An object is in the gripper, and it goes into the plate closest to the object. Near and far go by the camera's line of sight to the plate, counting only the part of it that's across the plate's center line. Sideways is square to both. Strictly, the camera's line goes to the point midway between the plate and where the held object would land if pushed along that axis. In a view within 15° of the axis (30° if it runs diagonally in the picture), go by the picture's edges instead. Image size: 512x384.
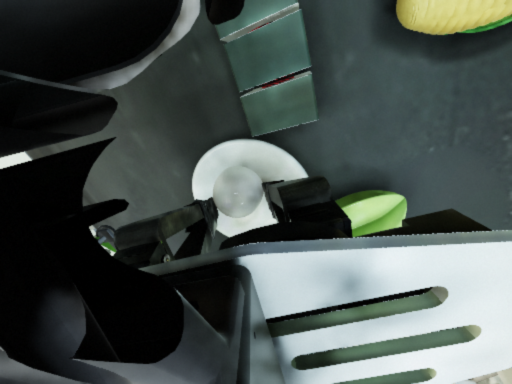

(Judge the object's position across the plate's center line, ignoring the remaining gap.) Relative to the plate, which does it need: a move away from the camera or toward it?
away
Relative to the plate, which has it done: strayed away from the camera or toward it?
toward
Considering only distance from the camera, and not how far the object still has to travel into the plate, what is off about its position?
It is too close to the camera
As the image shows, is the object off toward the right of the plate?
No
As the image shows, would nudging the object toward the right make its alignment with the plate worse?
No
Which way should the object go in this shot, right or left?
It should go right.
